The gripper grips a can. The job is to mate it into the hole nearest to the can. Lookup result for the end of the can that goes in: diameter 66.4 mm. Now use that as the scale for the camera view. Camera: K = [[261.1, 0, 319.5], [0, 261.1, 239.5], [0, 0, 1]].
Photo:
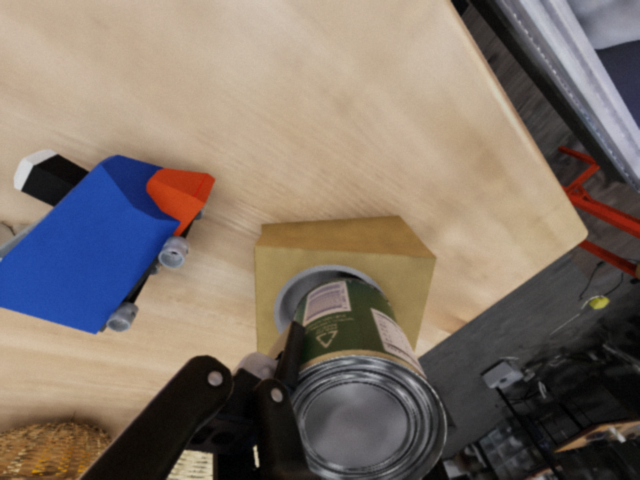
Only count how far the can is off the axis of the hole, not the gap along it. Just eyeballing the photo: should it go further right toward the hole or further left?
It should go further left.
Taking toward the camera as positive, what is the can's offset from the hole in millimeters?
-3.4 mm
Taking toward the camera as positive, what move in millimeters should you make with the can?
3.4 mm
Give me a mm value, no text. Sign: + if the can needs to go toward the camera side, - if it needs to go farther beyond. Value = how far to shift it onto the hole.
3.4
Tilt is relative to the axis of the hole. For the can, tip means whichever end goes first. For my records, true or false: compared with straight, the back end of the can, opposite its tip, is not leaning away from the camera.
True
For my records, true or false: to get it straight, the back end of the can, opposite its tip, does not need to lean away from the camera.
False
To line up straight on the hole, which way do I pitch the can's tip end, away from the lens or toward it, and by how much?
Toward the lens, 7.6°
